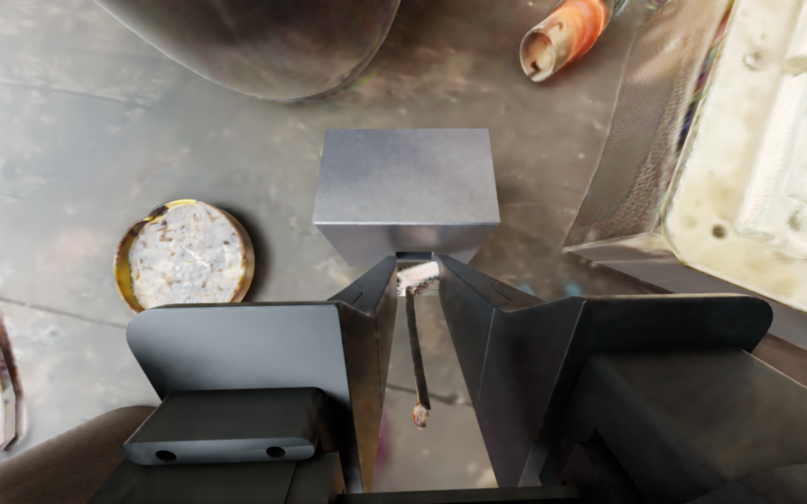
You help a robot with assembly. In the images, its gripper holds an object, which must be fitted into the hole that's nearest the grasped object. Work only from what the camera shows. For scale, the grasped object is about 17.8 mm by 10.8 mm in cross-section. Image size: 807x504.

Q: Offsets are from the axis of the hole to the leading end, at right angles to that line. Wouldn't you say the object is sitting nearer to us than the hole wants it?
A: Yes
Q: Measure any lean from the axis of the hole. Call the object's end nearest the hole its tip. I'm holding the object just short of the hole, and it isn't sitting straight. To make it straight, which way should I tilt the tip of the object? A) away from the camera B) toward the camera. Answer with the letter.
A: B
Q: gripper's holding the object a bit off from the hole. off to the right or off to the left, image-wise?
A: to the right
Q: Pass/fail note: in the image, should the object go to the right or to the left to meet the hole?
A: To the left
